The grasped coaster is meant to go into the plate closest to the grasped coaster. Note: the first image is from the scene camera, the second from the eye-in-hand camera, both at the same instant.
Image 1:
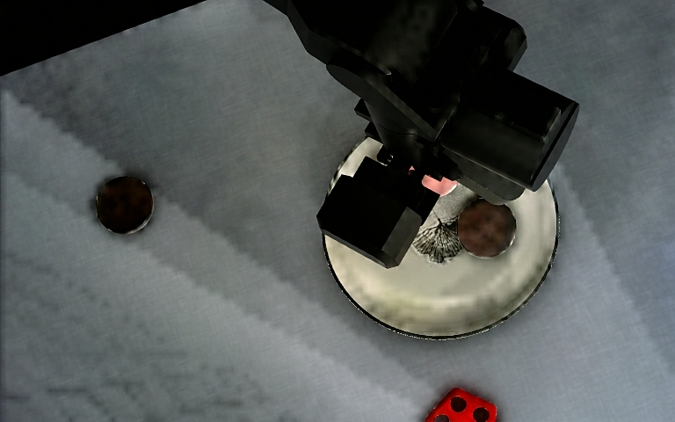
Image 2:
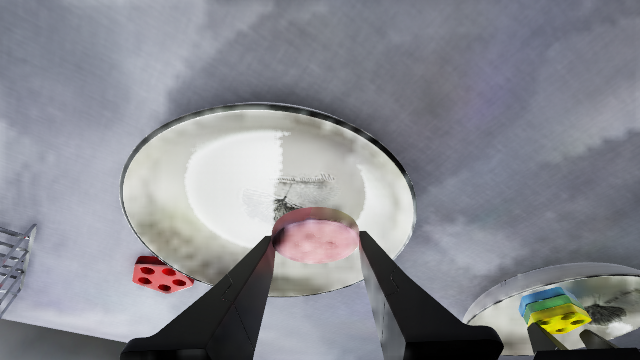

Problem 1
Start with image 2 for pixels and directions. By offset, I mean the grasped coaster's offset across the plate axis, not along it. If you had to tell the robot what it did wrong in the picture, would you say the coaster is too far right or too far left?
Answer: I'd say it's too far right.
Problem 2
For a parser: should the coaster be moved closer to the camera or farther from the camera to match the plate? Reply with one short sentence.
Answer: It should be moved farther from the camera.
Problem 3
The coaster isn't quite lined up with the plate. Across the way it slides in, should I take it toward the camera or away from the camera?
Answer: away
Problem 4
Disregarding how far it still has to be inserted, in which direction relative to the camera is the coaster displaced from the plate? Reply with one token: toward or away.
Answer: toward
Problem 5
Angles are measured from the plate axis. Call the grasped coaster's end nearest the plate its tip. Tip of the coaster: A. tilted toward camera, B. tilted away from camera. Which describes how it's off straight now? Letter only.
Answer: A
